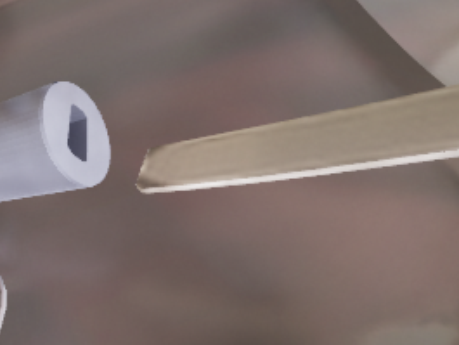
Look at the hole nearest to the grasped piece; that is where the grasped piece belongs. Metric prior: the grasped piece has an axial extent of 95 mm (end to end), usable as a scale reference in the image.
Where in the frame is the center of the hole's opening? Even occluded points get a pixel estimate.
[78, 132]

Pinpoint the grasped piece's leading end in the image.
[136, 173]

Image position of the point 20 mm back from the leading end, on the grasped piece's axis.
[352, 136]

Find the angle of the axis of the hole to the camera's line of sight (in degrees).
60°

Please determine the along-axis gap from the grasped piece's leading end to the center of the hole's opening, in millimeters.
9.4 mm

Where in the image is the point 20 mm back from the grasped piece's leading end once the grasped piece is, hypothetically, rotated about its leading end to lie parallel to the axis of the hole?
[352, 137]

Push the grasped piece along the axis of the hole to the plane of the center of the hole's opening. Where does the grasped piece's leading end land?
[70, 185]

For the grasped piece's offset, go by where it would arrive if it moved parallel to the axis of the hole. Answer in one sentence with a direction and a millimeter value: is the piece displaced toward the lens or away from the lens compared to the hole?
It is displaced 6.1 mm toward the lens.

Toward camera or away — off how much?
6.1 mm toward the camera.

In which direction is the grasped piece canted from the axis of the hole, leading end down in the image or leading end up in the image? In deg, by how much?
0°

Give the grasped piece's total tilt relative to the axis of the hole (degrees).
0°
